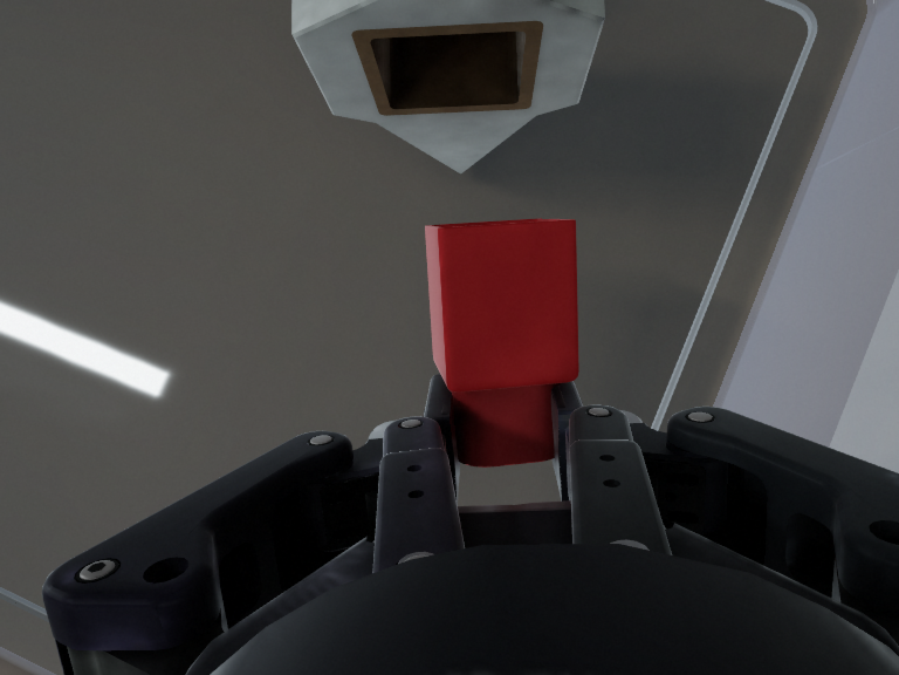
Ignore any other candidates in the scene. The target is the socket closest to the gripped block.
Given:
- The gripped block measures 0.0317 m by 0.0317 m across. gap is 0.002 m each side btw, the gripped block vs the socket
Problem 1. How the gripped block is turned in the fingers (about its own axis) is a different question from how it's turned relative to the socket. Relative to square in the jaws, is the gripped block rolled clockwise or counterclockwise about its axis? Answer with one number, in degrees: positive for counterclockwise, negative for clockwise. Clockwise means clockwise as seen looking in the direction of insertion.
-10.4
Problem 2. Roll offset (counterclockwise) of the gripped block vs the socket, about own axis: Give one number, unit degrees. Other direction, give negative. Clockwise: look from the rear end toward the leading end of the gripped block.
-9.9
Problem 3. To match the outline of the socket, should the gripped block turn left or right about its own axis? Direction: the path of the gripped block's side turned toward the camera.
left
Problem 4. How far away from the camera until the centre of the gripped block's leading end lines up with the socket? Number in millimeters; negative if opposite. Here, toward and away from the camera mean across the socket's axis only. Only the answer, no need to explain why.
0.8
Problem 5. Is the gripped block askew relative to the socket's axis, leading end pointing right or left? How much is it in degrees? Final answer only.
1.2° left
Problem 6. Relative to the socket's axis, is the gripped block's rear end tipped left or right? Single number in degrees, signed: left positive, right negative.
-1.2
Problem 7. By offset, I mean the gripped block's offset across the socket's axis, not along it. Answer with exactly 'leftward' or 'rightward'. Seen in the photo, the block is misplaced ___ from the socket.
rightward
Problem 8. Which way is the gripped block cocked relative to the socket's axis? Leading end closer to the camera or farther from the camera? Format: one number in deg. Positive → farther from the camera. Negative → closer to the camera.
-17.4
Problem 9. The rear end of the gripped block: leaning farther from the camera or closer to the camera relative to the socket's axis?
farther
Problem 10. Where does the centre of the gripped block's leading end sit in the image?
(494, 222)
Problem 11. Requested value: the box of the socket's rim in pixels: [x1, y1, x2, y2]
[369, 30, 526, 109]
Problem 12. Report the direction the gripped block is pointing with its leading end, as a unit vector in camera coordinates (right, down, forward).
[-0.06, -0.98, -0.19]
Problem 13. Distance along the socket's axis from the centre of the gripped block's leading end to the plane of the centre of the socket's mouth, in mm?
39.1 mm
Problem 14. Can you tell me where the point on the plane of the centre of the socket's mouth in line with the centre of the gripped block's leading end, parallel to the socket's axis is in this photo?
(489, 71)
